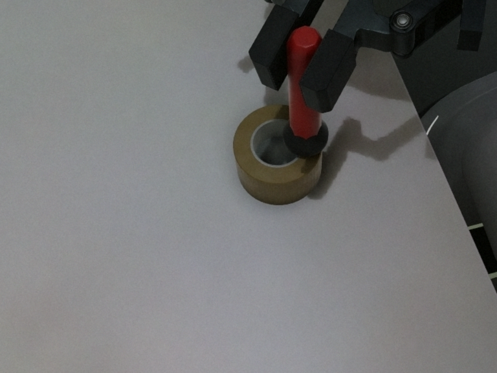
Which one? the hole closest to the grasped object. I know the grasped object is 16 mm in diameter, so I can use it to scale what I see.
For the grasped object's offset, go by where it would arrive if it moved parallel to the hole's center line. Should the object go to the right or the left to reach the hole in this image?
The left

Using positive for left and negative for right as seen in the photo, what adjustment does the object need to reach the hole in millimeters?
+10.1 mm

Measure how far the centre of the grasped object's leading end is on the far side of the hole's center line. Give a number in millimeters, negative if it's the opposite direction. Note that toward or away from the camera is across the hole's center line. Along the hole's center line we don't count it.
1.2
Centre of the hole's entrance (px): [277, 142]
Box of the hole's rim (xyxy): [252, 121, 302, 165]
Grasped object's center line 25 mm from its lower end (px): [305, 100]
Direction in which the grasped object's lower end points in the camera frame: [0.07, 0.41, 0.91]
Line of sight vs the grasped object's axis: 28.1 degrees
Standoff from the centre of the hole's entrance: 1.6 mm
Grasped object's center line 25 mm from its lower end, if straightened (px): [305, 101]
